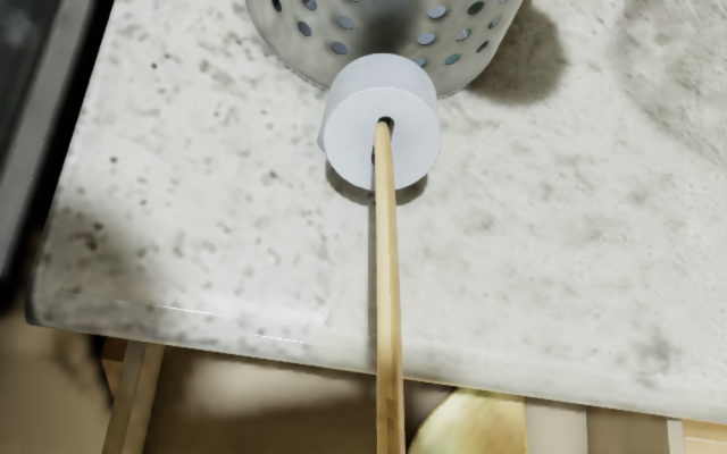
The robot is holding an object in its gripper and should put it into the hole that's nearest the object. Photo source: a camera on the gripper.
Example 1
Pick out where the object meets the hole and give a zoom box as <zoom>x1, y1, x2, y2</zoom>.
<zoom>290, 80, 470, 260</zoom>
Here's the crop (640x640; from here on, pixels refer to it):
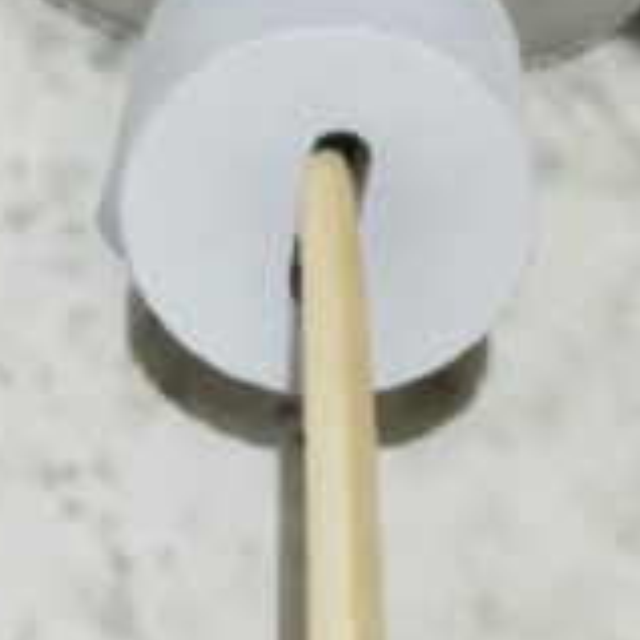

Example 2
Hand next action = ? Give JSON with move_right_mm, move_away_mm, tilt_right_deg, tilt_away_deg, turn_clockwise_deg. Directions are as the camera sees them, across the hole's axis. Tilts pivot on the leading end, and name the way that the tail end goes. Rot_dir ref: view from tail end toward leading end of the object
{"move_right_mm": -0.5, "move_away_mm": 2.5, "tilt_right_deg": 0, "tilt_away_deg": 0, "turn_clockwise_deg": 16}

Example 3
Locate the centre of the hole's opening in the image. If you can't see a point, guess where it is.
[328, 222]

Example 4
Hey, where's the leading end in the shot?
[333, 213]

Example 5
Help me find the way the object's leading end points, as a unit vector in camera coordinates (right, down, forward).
[0.02, -0.58, 0.82]

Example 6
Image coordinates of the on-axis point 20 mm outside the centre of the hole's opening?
[328, 328]

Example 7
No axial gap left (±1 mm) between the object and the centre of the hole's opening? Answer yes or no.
no

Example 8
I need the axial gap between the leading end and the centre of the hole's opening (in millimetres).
2.9

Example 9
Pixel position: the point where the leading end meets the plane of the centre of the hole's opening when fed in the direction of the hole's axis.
[333, 198]

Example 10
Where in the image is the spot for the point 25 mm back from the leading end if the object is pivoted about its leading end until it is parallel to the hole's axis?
[334, 350]

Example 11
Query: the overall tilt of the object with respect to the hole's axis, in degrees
0
